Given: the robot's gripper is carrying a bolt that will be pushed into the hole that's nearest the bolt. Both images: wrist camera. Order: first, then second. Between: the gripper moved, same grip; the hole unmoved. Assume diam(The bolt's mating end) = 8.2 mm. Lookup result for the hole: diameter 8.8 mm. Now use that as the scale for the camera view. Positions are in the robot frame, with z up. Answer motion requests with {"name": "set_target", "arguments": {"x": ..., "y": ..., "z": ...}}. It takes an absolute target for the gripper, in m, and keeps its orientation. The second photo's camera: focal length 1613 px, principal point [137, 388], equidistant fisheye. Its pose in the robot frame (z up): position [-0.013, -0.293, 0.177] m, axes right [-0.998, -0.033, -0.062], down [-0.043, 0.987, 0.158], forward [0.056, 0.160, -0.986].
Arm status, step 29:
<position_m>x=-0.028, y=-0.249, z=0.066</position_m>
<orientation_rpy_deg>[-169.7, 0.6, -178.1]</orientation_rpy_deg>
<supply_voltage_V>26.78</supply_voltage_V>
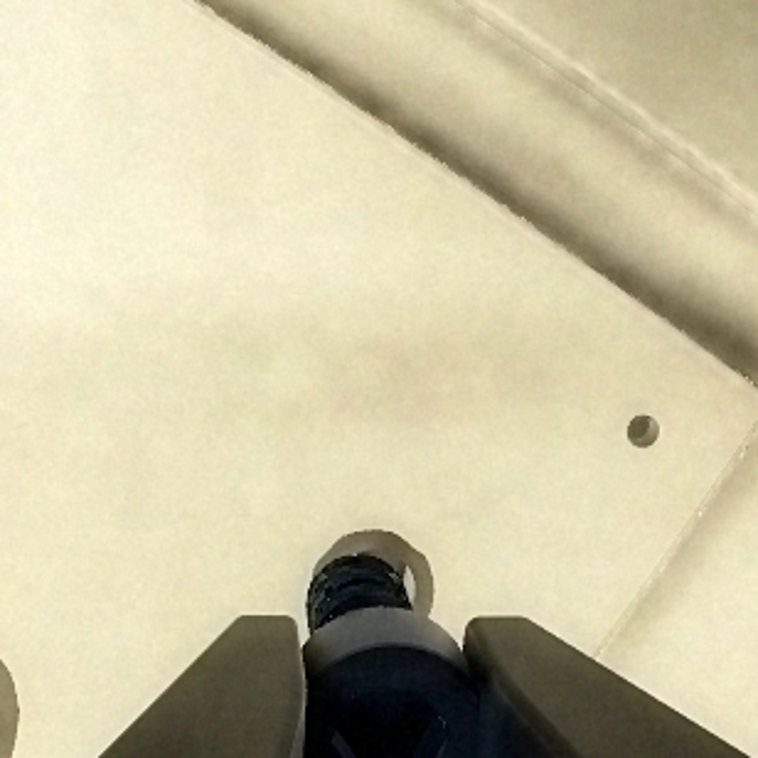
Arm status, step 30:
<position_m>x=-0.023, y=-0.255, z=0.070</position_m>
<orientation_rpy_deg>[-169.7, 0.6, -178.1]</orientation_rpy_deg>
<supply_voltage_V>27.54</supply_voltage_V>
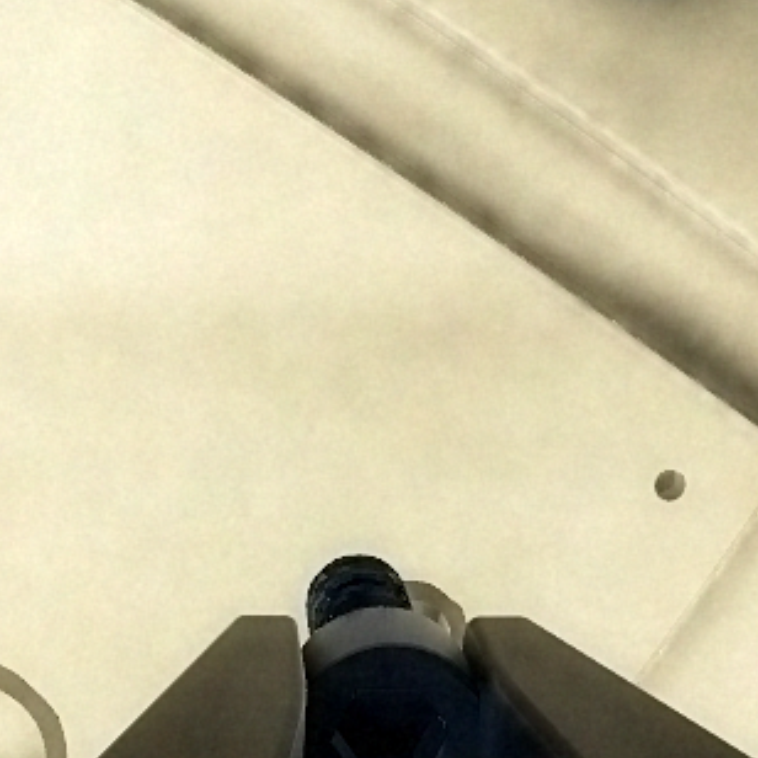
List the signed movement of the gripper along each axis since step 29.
x=0.005, y=-0.006, z=0.004
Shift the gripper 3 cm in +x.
{"name": "set_target", "arguments": {"x": 0.007, "y": -0.255, "z": 0.070}}
